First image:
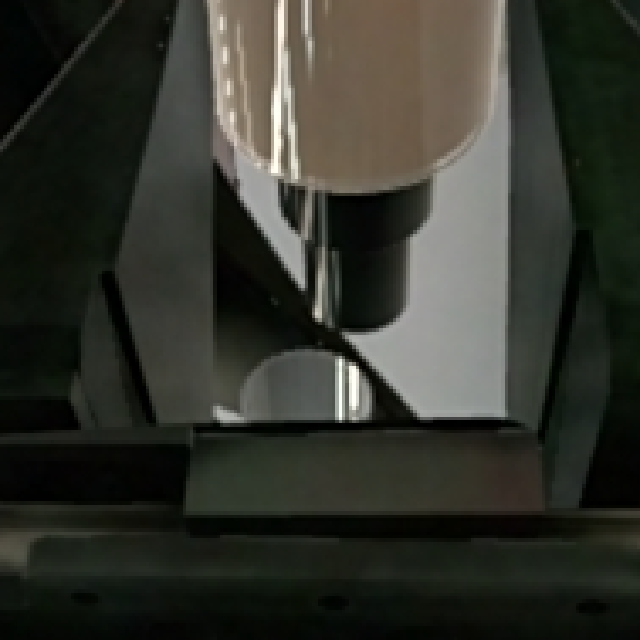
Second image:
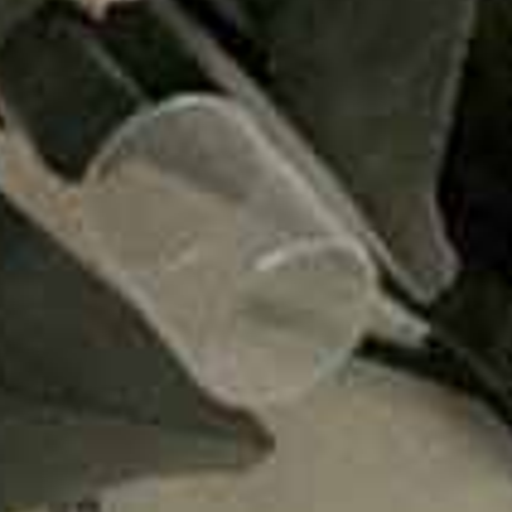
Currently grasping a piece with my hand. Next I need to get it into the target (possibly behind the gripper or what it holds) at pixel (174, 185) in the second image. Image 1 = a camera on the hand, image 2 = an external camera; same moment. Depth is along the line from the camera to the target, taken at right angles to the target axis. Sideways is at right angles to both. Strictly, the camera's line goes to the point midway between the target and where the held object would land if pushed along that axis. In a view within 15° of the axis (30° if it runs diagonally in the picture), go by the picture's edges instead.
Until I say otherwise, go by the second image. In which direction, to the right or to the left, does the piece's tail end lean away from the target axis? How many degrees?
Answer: 1° left
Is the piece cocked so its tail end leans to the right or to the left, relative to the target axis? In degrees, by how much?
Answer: 1° left
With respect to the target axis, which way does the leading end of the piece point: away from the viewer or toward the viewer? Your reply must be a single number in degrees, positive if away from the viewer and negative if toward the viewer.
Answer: 1
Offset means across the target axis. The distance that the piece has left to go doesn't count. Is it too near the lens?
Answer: No
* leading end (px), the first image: [357, 300]
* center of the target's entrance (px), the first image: [305, 399]
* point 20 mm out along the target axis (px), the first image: [302, 321]
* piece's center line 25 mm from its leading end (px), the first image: [355, 178]
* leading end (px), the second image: [94, 136]
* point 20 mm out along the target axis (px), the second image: [104, 100]
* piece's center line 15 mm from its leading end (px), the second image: [52, 84]
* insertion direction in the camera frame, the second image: [0.55, 0.66, -0.51]
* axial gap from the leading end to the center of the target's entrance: 25.5 mm
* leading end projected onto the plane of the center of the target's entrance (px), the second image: [179, 244]
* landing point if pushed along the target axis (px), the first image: [357, 402]
